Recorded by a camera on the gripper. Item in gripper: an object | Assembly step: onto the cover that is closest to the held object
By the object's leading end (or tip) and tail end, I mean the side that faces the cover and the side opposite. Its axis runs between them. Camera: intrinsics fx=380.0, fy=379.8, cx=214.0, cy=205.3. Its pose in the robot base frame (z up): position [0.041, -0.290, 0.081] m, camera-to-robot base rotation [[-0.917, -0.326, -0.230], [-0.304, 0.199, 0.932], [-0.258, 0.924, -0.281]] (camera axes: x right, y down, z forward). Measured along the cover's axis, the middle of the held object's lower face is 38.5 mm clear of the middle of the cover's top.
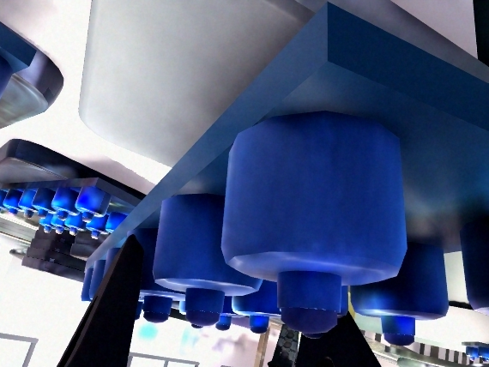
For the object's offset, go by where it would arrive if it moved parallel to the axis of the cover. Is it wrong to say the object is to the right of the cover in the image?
No
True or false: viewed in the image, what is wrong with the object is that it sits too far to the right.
True
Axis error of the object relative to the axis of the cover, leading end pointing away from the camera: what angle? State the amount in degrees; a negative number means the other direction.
2
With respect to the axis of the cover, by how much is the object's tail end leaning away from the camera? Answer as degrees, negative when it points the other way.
-2
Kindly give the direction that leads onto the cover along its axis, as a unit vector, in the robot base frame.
[0.00, 0.00, -1.00]
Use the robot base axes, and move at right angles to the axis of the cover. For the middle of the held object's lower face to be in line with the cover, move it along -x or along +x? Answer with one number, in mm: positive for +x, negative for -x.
-1
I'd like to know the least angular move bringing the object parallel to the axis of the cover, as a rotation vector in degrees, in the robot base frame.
[-4, 9, 0]
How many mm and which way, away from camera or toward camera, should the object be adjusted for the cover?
7 mm away from the camera.
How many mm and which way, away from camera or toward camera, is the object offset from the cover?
7 mm toward the camera.
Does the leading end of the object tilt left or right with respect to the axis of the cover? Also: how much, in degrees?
left, 10°
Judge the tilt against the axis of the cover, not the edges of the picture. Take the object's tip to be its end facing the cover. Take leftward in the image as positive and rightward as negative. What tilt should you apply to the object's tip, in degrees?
-10°
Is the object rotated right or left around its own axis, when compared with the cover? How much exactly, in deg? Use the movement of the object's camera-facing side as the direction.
right, 1°
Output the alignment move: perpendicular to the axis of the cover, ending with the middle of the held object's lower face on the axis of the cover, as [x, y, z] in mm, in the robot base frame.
[-0.5, 6.6, 0.0]
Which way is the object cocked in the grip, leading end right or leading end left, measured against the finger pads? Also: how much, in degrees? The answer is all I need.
left, 8°
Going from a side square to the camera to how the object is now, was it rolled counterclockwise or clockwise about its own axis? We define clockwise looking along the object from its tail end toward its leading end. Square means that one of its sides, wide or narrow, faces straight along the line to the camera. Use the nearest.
clockwise
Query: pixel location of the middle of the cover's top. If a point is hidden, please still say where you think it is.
(246, 138)
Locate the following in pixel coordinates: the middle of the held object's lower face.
(223, 240)
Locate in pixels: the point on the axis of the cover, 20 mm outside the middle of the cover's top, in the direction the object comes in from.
(232, 190)
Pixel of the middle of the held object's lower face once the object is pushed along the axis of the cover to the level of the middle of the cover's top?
(252, 131)
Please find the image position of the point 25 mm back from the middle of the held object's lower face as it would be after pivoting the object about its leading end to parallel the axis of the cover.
(201, 322)
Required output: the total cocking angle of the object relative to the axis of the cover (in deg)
10°
